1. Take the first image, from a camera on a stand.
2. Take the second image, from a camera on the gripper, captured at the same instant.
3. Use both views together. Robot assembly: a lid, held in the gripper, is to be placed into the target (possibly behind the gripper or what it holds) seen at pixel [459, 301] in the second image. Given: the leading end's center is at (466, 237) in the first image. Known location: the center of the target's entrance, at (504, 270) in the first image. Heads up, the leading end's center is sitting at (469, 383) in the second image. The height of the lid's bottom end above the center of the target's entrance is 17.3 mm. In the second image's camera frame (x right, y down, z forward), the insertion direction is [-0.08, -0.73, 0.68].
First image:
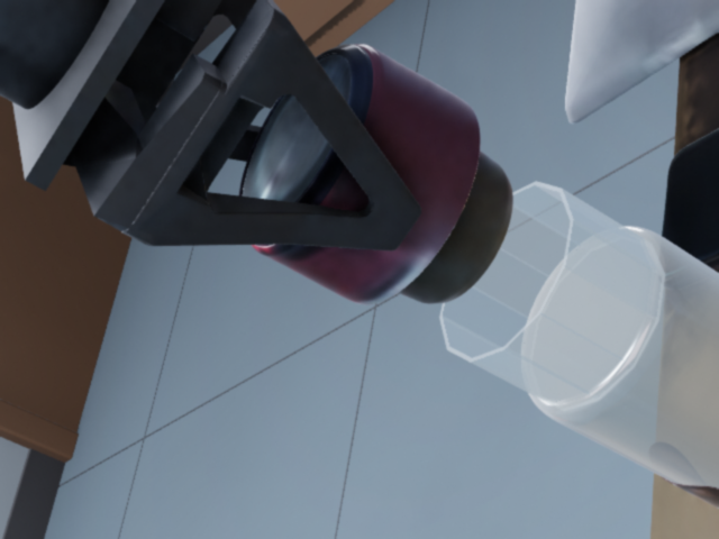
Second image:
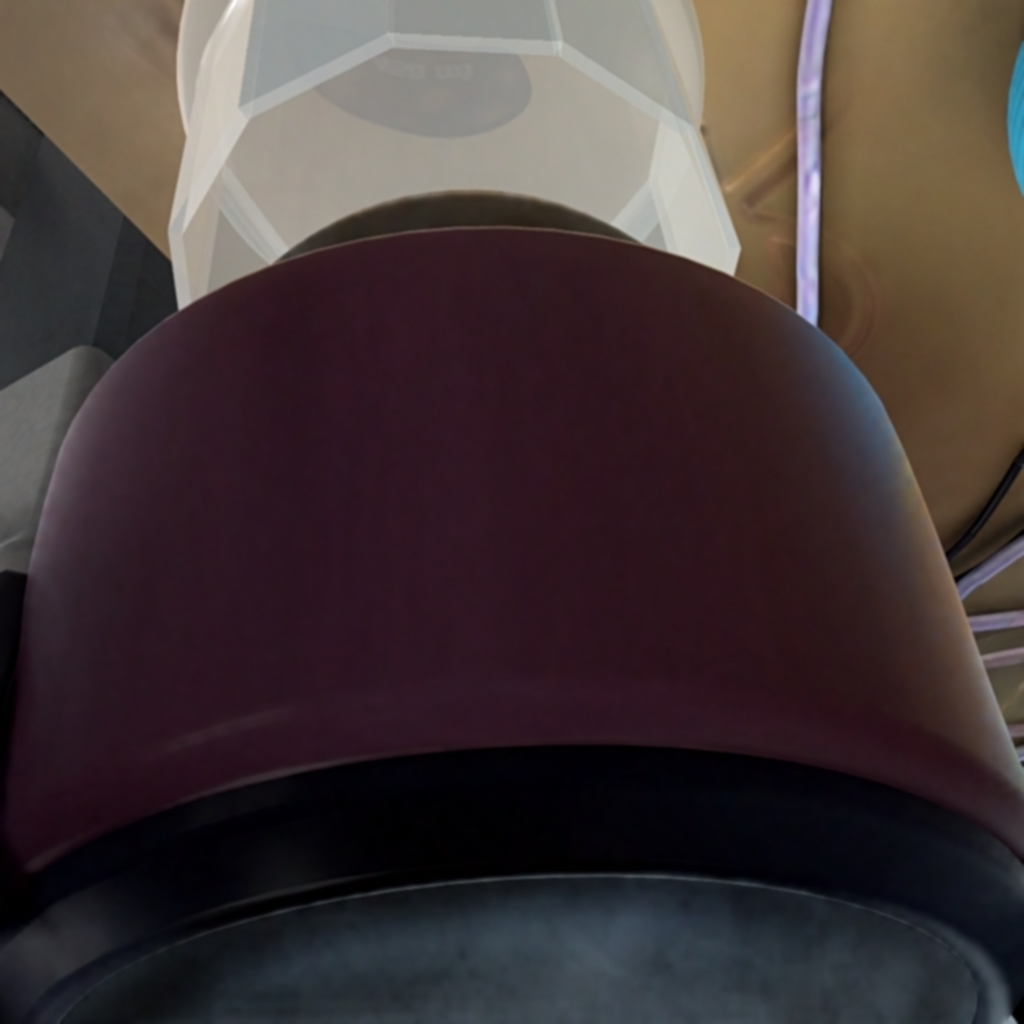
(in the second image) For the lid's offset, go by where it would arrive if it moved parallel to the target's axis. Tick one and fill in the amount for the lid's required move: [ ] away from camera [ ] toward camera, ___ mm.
Away from camera, 3.1 mm
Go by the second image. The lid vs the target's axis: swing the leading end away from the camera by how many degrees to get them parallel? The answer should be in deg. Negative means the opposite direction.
0
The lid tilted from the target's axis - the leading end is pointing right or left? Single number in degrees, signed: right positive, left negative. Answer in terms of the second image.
1
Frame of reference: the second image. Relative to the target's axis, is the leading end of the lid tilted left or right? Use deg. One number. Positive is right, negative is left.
1
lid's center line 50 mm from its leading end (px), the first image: (334, 163)
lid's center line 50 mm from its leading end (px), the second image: (500, 855)
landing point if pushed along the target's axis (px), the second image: (460, 278)
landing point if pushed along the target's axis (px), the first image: (508, 261)
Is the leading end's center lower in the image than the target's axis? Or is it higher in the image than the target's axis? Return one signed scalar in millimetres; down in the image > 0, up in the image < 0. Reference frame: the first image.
-3.1
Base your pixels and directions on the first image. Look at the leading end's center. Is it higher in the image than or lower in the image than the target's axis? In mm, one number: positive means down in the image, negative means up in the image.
-3.1
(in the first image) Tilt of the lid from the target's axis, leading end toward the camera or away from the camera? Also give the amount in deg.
0°
